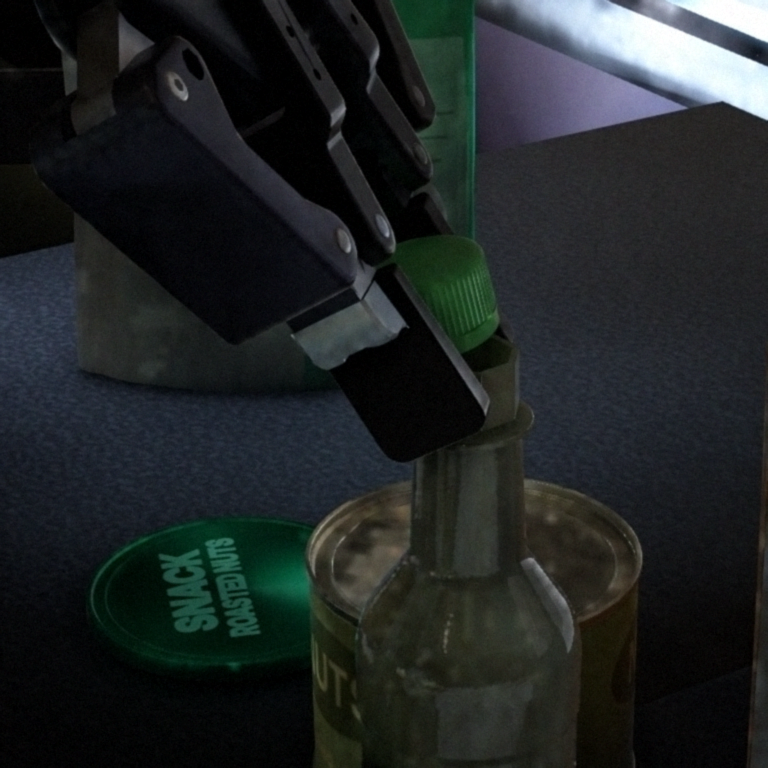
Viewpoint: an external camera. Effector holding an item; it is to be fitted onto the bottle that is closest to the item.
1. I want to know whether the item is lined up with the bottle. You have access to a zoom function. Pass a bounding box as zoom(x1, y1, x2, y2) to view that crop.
zoom(290, 200, 550, 460)
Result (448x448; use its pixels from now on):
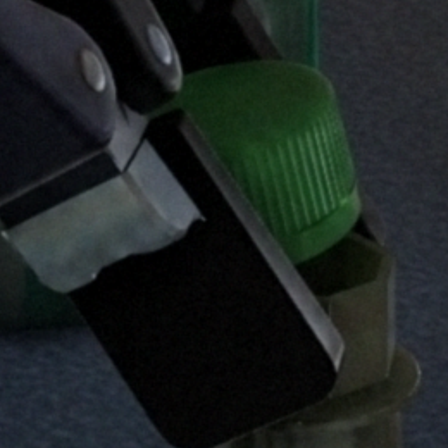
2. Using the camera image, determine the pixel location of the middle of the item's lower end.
(248, 229)
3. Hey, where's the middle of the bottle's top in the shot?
(305, 263)
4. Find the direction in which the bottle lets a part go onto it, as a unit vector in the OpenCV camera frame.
[0.02, 0.90, 0.43]
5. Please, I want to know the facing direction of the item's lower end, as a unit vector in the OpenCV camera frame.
[0.23, 0.88, 0.43]
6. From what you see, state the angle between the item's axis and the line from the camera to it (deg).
65.7
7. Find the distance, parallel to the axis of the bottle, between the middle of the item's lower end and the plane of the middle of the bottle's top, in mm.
3.4 mm
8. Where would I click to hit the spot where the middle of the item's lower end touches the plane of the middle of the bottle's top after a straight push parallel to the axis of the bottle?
(249, 257)
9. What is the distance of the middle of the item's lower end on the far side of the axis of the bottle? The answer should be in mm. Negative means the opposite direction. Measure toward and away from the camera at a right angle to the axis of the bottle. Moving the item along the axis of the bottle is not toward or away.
+1.9
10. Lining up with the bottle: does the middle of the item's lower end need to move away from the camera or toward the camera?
Toward
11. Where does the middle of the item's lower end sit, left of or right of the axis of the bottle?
Left
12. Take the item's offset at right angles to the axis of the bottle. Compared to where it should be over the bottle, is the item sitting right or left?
left
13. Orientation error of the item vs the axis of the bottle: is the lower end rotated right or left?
Right
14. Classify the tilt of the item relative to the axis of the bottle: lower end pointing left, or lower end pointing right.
Right
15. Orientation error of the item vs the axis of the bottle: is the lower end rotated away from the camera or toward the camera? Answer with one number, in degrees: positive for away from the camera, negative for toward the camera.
+0.8
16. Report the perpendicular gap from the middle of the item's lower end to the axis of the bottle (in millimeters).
6.7
